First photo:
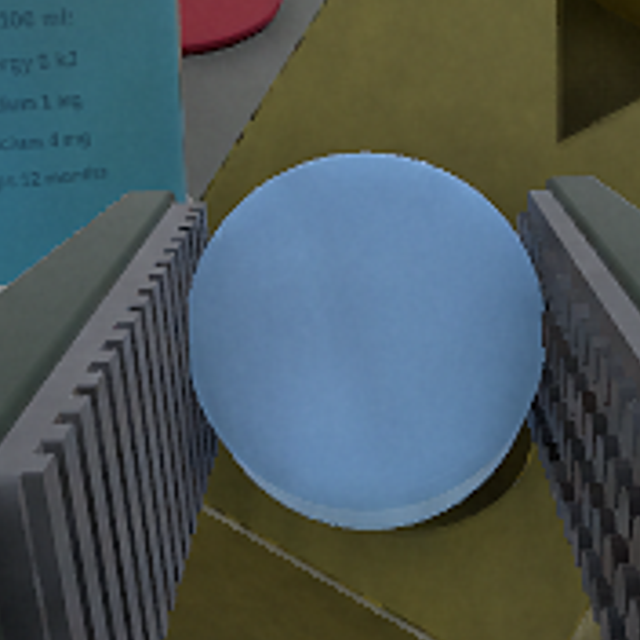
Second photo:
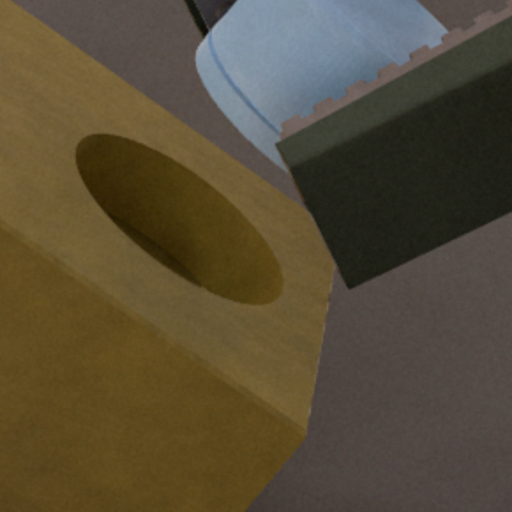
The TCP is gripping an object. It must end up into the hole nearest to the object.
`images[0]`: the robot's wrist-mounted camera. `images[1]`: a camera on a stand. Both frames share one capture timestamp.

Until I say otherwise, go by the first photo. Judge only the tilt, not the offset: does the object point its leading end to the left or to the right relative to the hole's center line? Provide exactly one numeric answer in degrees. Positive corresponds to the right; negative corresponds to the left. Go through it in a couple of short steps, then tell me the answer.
Leading end at [370, 371]
10 mm back along its center line: [368, 349]
If it were straight, that would be at [369, 347]
The difference has a component of 1.3 px to the left
At about 10.94 px/mm, that's 1.3 / 10.94 = 0.1 mm
Its rear end leans asin(0.1 / 10) = 1° that way, so its leading end points to the right
Final answer: +1
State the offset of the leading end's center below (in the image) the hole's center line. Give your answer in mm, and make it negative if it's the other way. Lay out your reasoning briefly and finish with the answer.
Leading end at [370, 371], hole at [410, 391]
Gap along the axis ≈ 19.6 mm
Pushed straight in, it lands at [371, 410]
Its miss has a component of 18.8 px toward the bottom of the picture
Scale that way ≈ 8.56 px/mm
Offset = 18.8 / 8.56 = 2.2 mm
Final answer: +2.2
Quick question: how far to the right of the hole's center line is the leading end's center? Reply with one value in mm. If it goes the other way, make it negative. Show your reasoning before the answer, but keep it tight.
Leading end at [370, 371], hole at [410, 391]
Gap along the axis ≈ 19.6 mm
Pushed straight in, it lands at [371, 410]
Its miss has a component of 39.0 px to the left
Scale that way ≈ 8.64 px/mm
Offset = 39.0 / 8.64 = 4.5 mm
Final answer: -4.5
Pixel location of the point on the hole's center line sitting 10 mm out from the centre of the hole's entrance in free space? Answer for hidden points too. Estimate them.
[412, 372]
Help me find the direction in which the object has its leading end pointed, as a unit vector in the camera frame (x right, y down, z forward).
[-0.03, 0.07, 1.00]
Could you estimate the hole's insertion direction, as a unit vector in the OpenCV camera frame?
[-0.04, 0.10, 0.99]
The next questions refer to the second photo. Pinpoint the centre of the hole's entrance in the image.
[181, 217]
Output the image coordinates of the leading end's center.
[295, 129]
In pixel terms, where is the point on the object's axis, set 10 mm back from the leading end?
[345, 69]
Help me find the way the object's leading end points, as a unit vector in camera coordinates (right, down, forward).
[-0.61, 0.71, 0.34]
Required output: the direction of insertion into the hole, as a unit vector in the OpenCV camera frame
[-0.59, 0.73, 0.35]
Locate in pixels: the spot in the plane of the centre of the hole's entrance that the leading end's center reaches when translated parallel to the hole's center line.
[205, 244]
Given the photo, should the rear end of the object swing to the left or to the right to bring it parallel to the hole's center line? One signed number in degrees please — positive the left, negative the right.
+1
